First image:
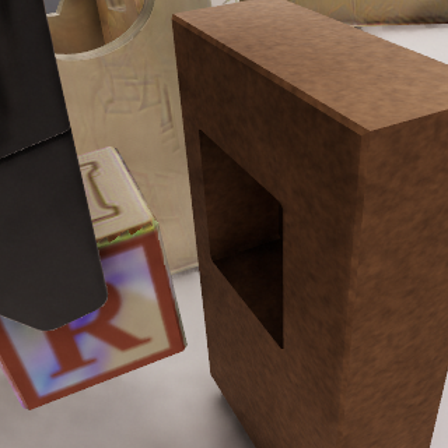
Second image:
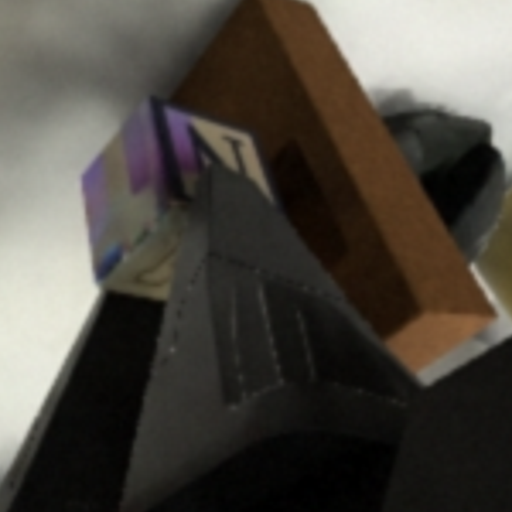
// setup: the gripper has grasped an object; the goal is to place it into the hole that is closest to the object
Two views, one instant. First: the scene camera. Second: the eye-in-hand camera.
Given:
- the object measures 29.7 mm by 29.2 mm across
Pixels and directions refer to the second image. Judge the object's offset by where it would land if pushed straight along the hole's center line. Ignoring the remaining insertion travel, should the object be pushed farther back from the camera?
Yes.
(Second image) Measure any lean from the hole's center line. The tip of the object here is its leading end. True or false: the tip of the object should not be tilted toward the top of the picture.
False
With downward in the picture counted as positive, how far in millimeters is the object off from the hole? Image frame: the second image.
-1.2 mm
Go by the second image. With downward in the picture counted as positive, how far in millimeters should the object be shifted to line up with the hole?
+1.2 mm
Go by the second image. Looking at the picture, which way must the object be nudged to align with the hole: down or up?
Down
